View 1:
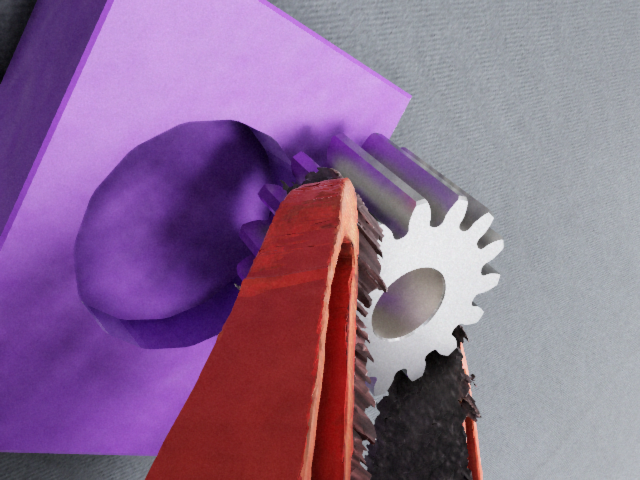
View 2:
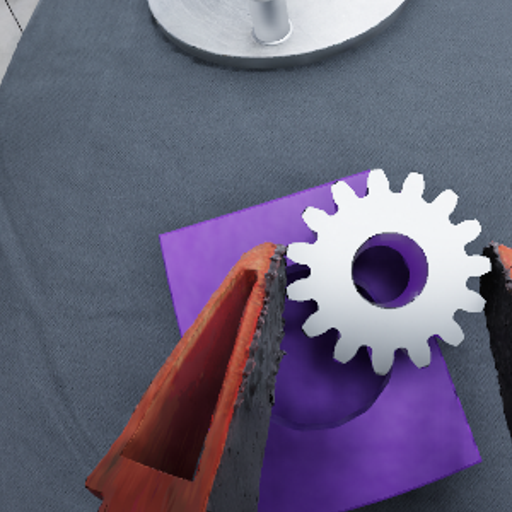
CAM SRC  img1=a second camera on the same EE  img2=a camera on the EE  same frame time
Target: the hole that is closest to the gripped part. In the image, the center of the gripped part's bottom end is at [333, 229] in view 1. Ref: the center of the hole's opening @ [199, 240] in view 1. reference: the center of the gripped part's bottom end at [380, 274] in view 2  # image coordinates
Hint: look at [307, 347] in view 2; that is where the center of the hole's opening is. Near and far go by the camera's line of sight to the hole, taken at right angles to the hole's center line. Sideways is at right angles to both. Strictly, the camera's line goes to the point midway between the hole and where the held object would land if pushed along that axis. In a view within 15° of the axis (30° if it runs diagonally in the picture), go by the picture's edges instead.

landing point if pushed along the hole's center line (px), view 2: [378, 277]
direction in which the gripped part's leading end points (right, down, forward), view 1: [-0.49, -0.52, 0.70]
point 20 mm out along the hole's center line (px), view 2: [299, 347]
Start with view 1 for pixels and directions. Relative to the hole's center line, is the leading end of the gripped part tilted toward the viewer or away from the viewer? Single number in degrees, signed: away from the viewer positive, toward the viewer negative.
+1
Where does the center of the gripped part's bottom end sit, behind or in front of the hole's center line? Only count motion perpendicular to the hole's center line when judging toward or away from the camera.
behind
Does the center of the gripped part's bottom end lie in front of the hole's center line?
no
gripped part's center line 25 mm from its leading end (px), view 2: [389, 270]
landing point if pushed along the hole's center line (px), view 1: [316, 217]
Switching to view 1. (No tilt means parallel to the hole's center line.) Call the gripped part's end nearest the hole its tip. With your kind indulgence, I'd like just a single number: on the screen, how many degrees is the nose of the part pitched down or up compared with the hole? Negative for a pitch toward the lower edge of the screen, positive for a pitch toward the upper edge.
+8°
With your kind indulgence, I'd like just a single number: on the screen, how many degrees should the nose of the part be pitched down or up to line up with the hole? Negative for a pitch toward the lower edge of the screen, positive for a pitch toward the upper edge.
-8°
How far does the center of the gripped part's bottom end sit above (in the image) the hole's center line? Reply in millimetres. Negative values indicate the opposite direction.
+17.3
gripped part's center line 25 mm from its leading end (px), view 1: [407, 303]
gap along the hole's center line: 5.9 mm
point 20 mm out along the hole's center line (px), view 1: [257, 293]
